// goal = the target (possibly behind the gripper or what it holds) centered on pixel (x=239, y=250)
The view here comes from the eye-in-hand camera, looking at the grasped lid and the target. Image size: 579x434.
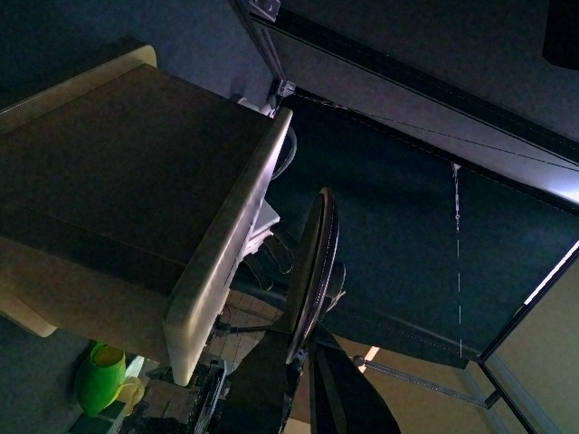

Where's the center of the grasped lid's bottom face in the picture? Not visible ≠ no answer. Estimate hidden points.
(299, 267)
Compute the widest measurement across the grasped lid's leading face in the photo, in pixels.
164 px
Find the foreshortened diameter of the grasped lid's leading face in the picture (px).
17 px
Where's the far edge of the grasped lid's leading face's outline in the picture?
(293, 265)
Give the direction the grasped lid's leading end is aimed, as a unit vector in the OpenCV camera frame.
[-0.97, -0.26, -0.01]
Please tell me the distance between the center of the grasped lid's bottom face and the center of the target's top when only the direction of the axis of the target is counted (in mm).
43.9 mm
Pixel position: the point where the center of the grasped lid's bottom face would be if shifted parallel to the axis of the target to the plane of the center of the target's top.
(241, 246)
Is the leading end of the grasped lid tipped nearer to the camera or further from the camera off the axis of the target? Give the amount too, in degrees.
Further, 4.7°
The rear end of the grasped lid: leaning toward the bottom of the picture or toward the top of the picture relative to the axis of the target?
Up
